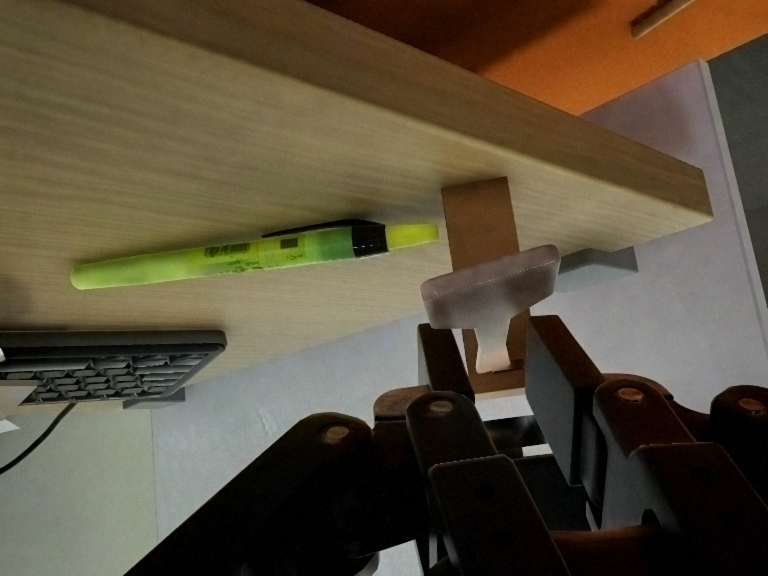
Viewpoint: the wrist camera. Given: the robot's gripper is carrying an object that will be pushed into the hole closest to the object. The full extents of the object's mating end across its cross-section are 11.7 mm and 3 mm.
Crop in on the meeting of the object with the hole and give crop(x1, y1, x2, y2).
crop(420, 320, 530, 430)
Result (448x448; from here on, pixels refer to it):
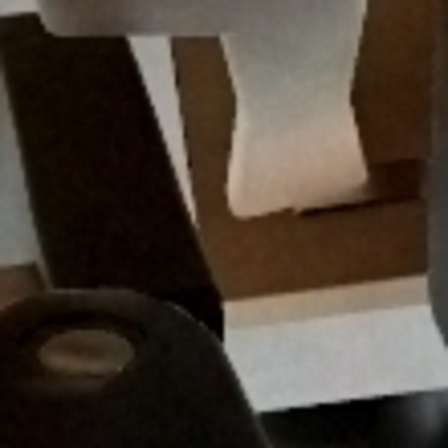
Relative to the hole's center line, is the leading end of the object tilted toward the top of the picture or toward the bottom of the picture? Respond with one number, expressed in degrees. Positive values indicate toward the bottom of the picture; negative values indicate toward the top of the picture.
-0.2
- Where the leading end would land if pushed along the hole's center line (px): (299,197)
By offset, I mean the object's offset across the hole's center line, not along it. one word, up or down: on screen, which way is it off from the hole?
down
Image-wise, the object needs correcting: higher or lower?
Higher
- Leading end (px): (296,187)
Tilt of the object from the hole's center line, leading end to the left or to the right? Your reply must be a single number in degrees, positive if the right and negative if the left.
-1.3
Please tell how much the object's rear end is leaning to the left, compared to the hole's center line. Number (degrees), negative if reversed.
-1.3
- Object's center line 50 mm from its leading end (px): (293,115)
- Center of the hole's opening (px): (358,187)
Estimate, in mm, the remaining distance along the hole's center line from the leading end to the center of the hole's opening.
Hard to tell from nearly end-on: probably 1 to 29 mm. A look from the side would help.
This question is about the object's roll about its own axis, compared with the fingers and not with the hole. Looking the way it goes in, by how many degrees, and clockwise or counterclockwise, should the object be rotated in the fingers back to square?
It should be rotated 11.4° clockwise back to square.
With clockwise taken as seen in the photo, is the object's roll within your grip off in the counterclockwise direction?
Yes
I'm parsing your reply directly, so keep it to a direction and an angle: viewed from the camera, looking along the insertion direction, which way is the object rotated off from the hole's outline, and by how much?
counterclockwise 8.1°
